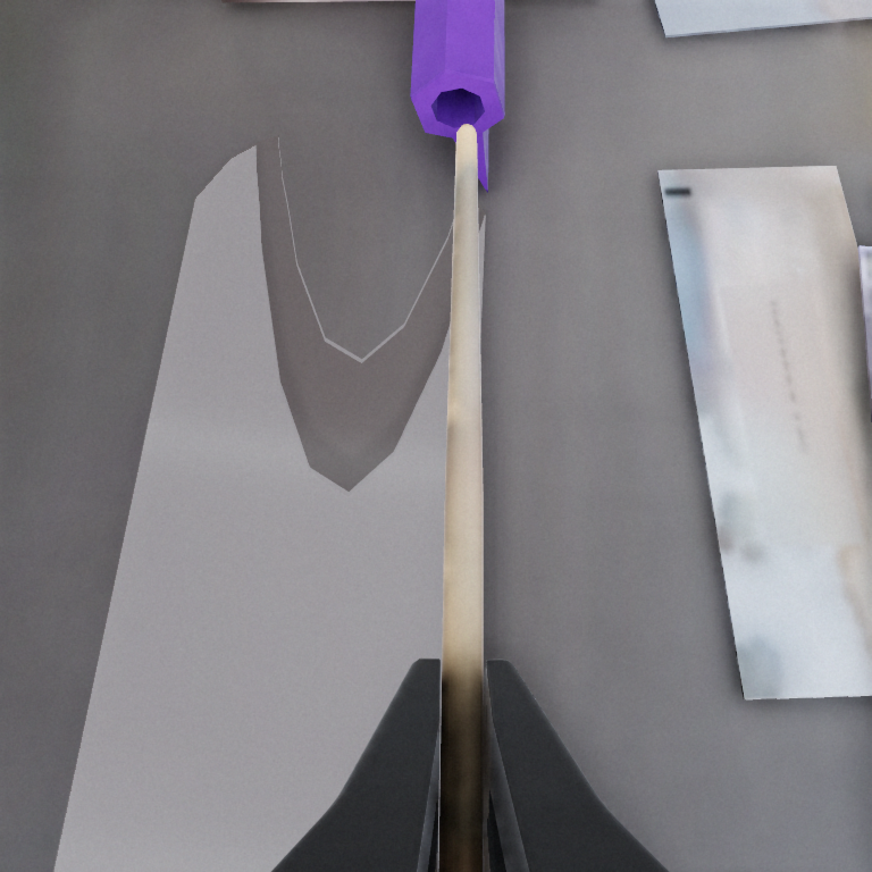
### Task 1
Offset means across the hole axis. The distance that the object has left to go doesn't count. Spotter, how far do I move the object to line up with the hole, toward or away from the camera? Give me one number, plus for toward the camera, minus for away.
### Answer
-2.0 mm
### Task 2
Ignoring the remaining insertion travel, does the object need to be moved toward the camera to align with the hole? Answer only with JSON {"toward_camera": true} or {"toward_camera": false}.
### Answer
{"toward_camera": false}
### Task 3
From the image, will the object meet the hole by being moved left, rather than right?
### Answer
Yes
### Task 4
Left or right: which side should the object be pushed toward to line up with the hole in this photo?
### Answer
left
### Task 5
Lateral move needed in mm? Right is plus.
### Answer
-1.5 mm
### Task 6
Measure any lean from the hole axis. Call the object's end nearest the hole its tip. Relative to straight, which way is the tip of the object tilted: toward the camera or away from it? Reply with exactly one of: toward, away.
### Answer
toward
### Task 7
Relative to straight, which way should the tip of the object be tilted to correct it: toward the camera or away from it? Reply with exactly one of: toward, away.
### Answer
away
